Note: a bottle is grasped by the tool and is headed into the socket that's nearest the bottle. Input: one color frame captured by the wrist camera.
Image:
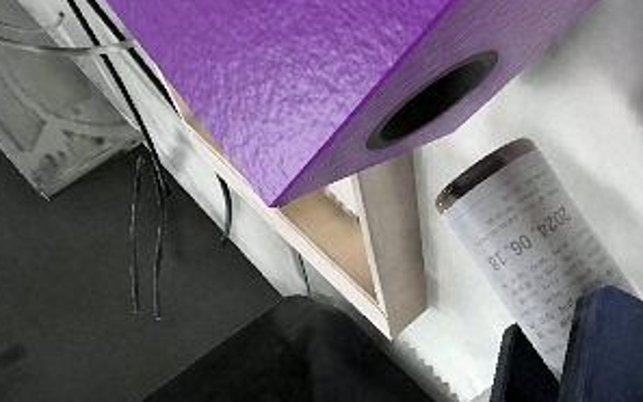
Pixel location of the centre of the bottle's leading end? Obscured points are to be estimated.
(480, 168)
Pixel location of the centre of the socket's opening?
(433, 102)
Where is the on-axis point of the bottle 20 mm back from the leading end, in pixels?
(536, 250)
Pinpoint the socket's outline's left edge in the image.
(380, 141)
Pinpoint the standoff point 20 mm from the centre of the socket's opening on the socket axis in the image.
(494, 188)
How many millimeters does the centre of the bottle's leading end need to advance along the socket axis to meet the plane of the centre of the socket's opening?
15 mm
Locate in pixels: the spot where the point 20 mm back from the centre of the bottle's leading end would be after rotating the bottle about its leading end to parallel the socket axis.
(537, 249)
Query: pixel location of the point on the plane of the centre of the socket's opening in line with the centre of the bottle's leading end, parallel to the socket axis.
(435, 105)
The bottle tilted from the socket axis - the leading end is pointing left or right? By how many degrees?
1 degree right
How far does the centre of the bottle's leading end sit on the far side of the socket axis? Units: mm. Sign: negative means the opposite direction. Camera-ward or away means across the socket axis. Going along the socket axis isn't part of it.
3
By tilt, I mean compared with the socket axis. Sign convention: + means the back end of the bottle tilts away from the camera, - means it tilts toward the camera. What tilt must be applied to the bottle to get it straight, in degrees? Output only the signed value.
+3
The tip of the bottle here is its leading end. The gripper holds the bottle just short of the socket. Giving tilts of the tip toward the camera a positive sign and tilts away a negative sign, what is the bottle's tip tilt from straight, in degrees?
-3°
